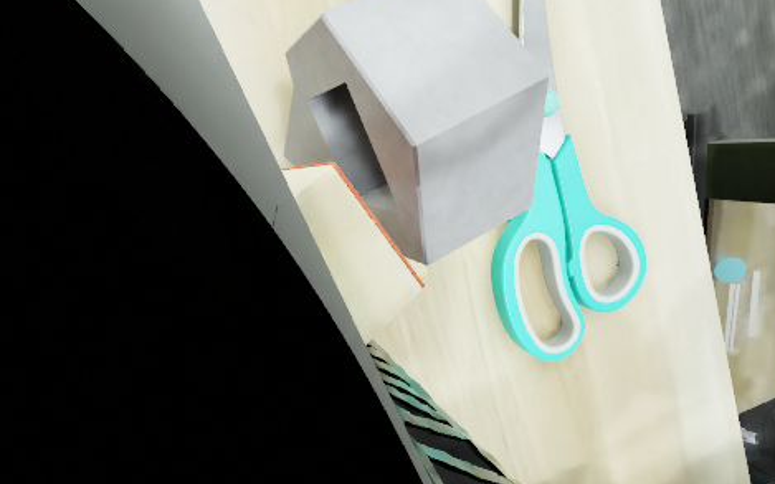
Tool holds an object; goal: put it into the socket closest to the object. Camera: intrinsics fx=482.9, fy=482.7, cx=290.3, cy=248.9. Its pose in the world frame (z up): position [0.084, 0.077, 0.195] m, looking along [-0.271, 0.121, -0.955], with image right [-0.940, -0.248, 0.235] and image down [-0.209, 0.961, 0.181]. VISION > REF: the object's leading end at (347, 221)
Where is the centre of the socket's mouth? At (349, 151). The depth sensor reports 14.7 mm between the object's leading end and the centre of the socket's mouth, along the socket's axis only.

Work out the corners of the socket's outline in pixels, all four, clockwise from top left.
(307, 100), (345, 82), (400, 212), (352, 202)
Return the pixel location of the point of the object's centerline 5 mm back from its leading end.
(329, 238)
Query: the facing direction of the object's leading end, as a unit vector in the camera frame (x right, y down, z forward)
[0.73, -0.66, 0.16]
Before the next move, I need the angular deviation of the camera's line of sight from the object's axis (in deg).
74°
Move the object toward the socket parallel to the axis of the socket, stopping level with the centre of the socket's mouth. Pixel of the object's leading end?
(408, 188)
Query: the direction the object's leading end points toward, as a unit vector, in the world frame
[-0.59, -0.80, -0.10]
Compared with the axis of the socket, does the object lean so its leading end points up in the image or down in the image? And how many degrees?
up, 14°
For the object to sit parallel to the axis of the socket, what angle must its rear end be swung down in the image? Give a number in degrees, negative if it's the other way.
-14
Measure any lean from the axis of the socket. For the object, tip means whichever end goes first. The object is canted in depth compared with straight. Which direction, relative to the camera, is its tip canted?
Away from the camera
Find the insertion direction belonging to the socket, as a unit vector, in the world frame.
[-0.76, -0.65, 0.00]
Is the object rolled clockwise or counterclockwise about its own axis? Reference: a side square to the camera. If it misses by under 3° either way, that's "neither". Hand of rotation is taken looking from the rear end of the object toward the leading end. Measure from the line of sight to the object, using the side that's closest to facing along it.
clockwise
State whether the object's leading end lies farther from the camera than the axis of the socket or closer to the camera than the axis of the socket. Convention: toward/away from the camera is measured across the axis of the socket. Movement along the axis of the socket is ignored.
closer
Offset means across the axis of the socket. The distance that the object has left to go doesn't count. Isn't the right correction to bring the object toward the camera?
No
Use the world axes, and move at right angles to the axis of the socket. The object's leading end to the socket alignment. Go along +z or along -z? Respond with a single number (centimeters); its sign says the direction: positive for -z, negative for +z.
+2.52
